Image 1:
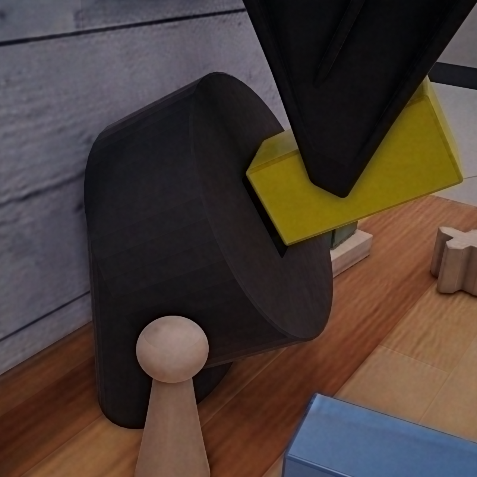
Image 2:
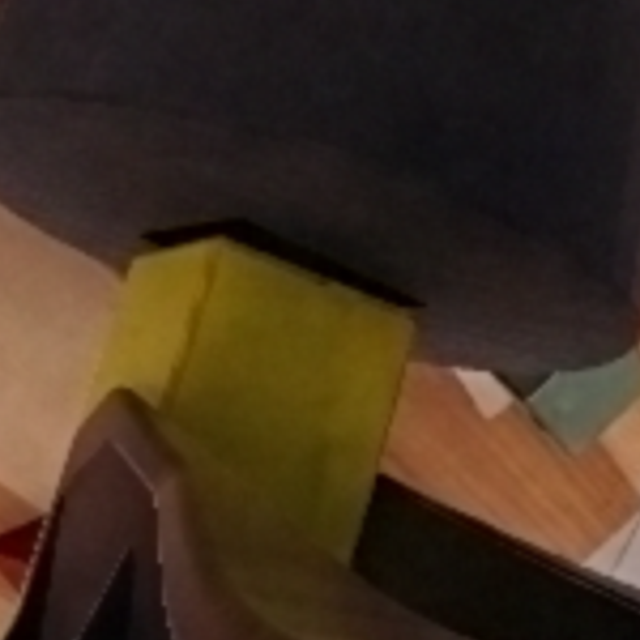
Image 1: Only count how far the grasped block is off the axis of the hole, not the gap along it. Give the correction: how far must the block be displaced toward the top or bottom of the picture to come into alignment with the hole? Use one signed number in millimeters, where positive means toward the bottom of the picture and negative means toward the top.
+3.4 mm
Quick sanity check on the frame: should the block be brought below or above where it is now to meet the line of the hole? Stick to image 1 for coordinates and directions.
Below
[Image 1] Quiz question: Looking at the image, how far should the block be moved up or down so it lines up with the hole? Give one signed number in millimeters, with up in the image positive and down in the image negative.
-3.4 mm
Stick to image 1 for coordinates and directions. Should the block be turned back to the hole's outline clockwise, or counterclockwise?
clockwise
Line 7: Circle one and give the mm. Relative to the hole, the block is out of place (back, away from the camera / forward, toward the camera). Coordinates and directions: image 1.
Forward, toward the camera, 3.9 mm
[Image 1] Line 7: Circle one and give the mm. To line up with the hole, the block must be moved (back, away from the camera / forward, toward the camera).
Back, away from the camera, 3.9 mm
